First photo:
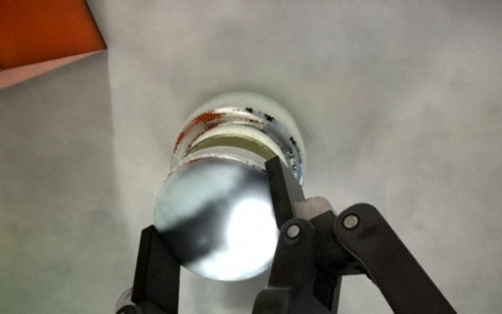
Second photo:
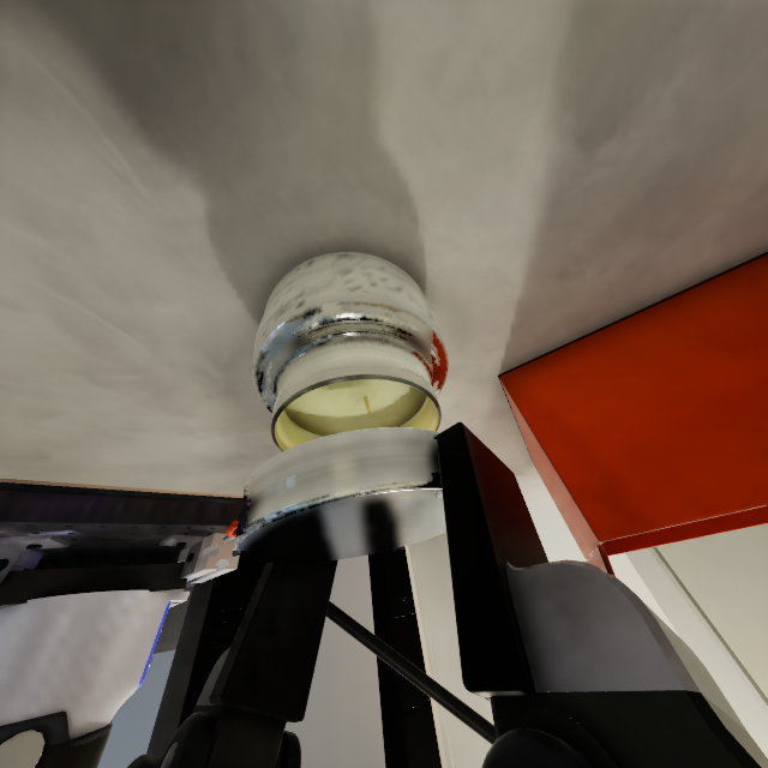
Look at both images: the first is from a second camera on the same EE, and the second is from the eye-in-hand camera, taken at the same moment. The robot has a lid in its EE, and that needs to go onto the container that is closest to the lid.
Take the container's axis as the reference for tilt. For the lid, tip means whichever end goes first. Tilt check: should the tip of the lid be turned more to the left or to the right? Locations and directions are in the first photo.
left

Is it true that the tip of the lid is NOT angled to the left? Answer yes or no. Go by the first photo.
yes

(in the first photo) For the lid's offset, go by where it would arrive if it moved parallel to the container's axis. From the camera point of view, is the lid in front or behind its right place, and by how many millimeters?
Behind, 2.4 mm
